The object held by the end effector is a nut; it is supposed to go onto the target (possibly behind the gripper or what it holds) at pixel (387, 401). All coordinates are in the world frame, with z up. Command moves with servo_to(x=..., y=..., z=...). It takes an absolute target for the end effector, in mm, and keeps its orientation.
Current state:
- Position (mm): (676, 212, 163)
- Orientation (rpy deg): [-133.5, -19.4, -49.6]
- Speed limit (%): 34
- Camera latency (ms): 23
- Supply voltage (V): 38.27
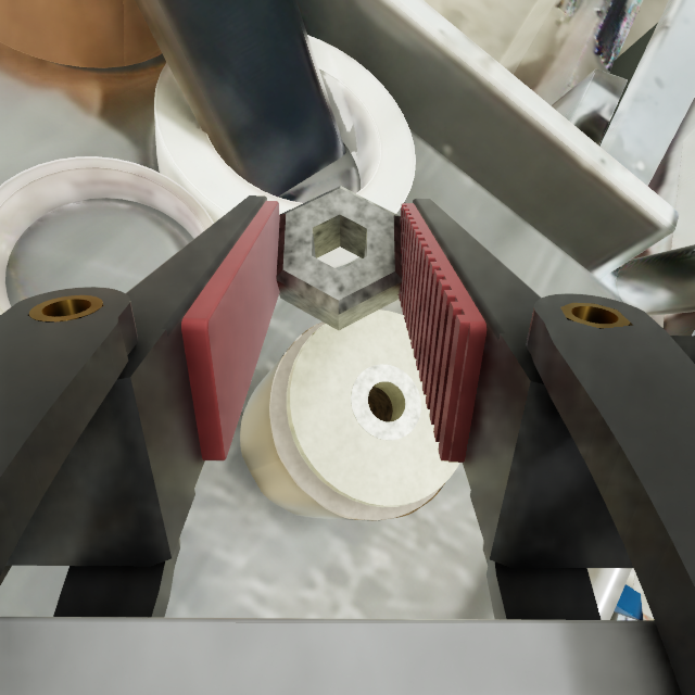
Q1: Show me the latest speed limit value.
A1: 34%
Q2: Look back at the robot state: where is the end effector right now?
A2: (676, 212, 163)
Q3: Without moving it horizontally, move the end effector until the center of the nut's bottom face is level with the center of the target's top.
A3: servo_to(x=676, y=212, z=127)
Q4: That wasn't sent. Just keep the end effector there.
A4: servo_to(x=676, y=212, z=163)
